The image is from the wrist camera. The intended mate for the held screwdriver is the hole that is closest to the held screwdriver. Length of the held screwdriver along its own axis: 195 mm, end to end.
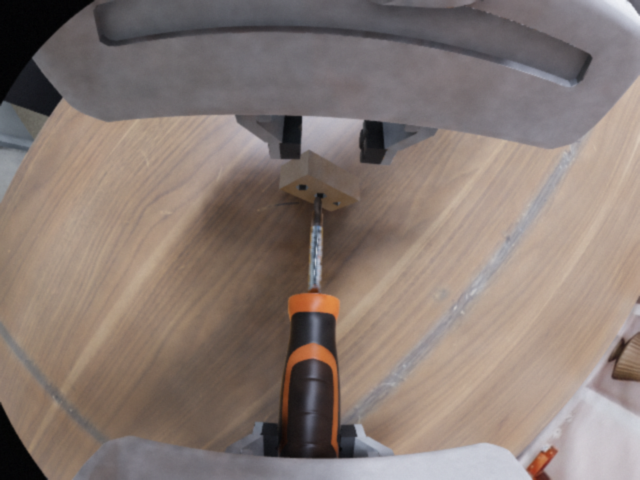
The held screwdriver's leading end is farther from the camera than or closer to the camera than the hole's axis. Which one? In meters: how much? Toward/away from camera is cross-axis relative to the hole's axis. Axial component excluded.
Closer, 0.0017 m

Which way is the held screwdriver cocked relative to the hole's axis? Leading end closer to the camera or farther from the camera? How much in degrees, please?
Farther, 3.9°

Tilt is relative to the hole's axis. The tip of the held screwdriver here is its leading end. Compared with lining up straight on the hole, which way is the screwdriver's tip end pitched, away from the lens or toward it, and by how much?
Away from the lens, 3.9°

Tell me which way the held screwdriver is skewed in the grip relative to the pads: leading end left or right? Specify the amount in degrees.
Right, 0.5°

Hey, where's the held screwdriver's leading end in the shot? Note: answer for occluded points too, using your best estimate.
(318, 196)

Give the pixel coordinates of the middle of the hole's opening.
(320, 195)

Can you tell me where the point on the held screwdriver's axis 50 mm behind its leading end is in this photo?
(315, 263)

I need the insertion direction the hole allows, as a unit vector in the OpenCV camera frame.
[0.03, -0.94, 0.33]

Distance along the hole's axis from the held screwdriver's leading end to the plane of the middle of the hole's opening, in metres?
0.0018 m

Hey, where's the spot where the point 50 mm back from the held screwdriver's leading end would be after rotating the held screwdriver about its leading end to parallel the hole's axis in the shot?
(316, 265)

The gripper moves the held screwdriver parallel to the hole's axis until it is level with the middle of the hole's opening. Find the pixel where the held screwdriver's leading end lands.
(318, 194)

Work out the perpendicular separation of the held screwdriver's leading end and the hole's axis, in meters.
0.0023 m
